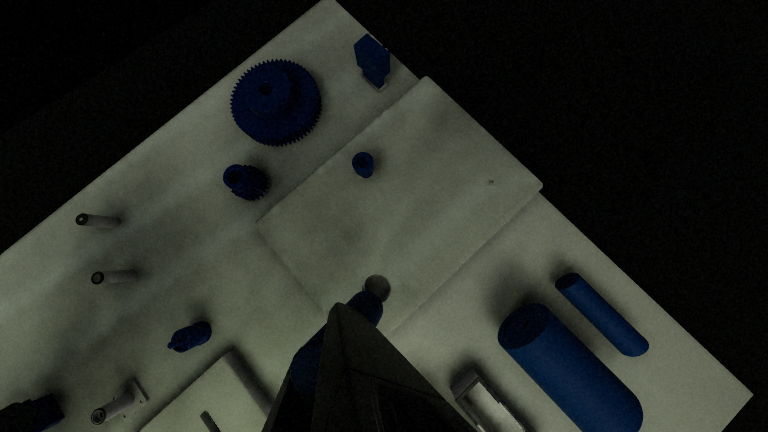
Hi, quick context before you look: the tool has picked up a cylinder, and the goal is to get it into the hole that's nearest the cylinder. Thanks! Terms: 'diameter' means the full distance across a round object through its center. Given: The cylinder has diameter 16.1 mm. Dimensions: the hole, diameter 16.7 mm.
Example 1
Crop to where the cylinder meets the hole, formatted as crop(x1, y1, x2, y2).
crop(330, 240, 430, 340)
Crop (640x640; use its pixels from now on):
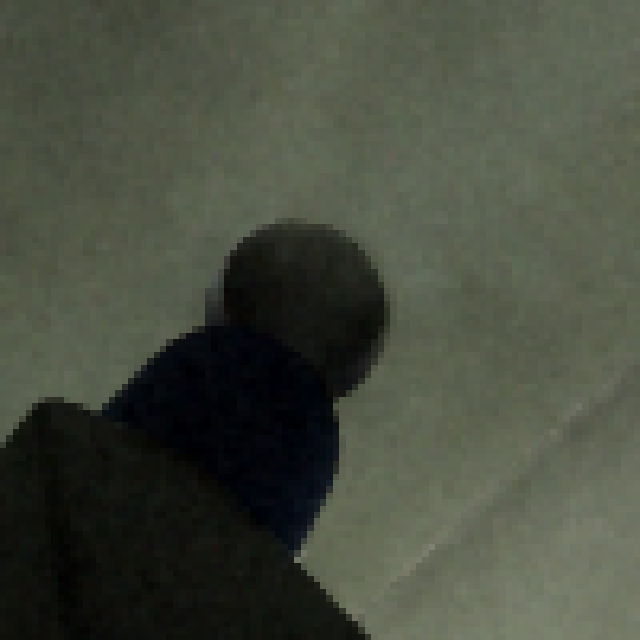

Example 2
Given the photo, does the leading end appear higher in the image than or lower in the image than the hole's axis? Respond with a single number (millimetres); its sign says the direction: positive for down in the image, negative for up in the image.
+4.1

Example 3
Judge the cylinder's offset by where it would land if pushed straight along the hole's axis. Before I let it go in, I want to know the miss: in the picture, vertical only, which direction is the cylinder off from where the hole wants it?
Down

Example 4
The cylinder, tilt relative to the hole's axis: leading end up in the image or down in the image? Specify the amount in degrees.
Up, 8 deg
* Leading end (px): [234, 433]
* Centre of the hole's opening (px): [296, 313]
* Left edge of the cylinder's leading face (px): [129, 425]
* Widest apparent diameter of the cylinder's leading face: 226 px
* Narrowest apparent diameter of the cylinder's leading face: 206 px
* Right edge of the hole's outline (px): [387, 314]
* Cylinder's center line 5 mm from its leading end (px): [214, 459]
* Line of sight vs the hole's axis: 10 deg
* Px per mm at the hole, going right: 10.8
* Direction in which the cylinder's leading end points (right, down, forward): [0.20, 0.01, 0.98]

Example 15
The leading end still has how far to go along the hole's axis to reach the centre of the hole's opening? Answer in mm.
Hard to tell from nearly end-on: roughly 24 to 40 mm. A look from the side would settle it.
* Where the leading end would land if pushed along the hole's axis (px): [268, 360]
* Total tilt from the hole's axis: 12 deg
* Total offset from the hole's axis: 4.9 mm
